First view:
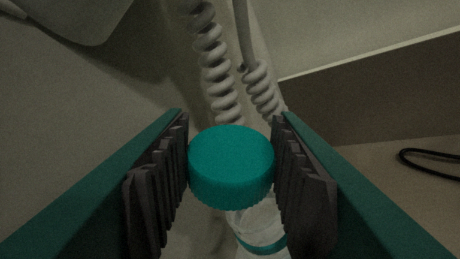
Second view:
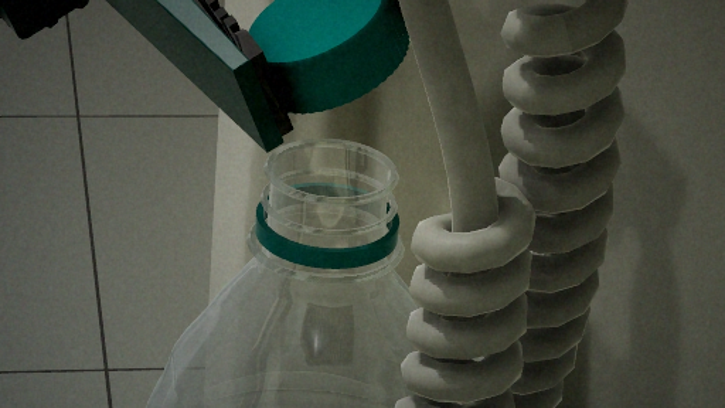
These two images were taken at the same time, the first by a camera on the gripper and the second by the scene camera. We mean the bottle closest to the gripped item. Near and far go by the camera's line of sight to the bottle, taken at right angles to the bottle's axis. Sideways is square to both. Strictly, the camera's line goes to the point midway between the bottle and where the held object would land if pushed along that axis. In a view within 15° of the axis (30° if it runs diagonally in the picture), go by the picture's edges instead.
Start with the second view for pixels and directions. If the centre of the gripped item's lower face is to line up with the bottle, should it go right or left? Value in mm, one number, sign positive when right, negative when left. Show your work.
Bottom at (336, 64), bottle at (331, 167)
Gap along the axis ≈ 21.9 mm
Pushed straight on, it lands at (328, 160)
Its miss has a component of 3.7 px left
Scale that way ≈ 4.85 px/mm
Offset = 3.7 / 4.85 = 0.8 mm
=> 0.8

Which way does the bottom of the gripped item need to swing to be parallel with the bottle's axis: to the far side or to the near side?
Near side

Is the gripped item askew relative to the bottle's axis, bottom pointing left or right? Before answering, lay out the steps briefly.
Bottom at (336, 64)
10 mm back along its center line: (317, 24)
If it were straight, that would be at (340, 18)
The difference has a component of 21.6 px left
At about 5.0 px/mm, that's 21.6 / 5.0 = 4.3 mm
Its top leans asin(4.3 / 10) = 25° that way, so its bottom points right
=> Right

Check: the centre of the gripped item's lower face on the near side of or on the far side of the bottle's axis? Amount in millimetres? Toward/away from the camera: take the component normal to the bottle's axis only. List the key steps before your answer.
The second view: bottom at (336, 64), bottle at (331, 167)
The first view: bottom at (230, 172), bottle at (253, 201)
Let g be the gap along the axis, d the offset away from the second view's camera, and s the offset to the right in the second view
s ≈ -0.8 mm
In the second view it looks 21.0 mm out along the axis: 0.89 g + 0.46 d = 21.0
In the first view it looks 13.0 mm out along the axis: 0.68 g - 0.47 d + 0.56 s = 13.0
Solving: g = 22.0 mm, d = 3.2 mm
=> 3.2 mm to the far side

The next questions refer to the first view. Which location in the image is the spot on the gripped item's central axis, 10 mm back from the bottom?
(230, 153)

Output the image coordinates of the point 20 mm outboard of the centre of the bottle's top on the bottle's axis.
(234, 169)

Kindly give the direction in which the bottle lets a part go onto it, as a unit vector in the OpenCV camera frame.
[0.42, 0.78, 0.46]

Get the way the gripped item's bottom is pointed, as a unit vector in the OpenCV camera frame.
[-0.03, 0.81, 0.59]

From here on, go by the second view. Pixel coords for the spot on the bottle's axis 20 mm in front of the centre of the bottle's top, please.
(338, 79)

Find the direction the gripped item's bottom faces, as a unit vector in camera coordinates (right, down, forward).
[0.37, 0.75, 0.55]

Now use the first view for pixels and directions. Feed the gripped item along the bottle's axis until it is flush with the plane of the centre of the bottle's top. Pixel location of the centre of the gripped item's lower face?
(251, 208)
